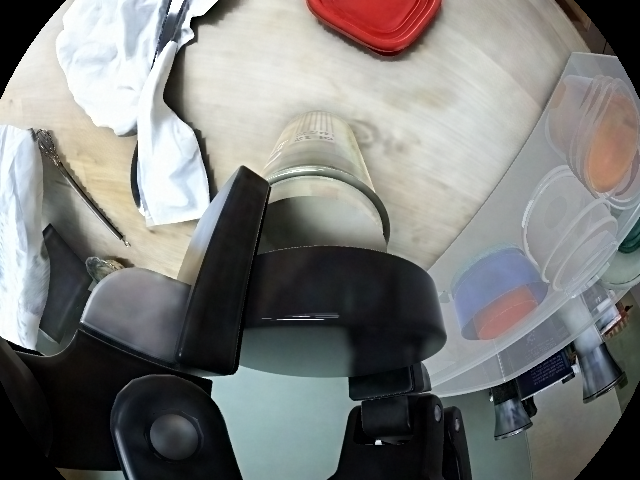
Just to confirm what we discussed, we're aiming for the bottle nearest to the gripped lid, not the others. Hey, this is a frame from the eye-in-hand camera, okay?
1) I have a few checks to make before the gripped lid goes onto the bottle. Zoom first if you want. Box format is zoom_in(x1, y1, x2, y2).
zoom_in(200, 140, 520, 460)
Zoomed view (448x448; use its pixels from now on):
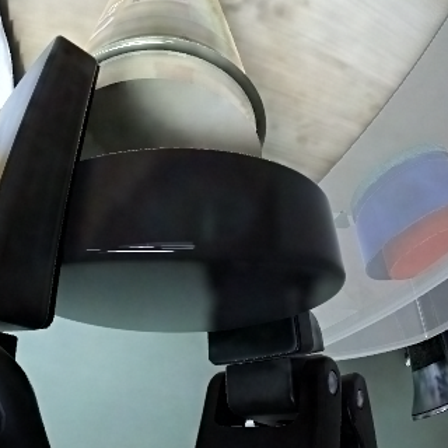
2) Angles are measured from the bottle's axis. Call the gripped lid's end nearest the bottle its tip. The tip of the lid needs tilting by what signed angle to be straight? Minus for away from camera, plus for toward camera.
-8.2°
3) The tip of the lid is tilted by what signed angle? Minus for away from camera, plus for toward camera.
+8.2°
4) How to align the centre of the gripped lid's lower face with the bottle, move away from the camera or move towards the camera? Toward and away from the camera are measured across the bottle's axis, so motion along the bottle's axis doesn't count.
Away
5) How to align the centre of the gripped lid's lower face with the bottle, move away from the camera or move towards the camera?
Away
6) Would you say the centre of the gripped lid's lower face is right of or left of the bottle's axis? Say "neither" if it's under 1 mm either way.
Right
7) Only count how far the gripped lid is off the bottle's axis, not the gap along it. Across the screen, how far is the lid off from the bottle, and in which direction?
4 mm to the right
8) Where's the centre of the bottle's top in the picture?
(154, 171)
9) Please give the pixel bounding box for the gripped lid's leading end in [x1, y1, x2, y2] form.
[19, 146, 330, 284]
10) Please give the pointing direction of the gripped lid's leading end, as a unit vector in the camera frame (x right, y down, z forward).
[0.01, -0.76, 0.65]
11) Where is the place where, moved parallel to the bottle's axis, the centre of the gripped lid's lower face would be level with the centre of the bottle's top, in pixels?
(175, 157)
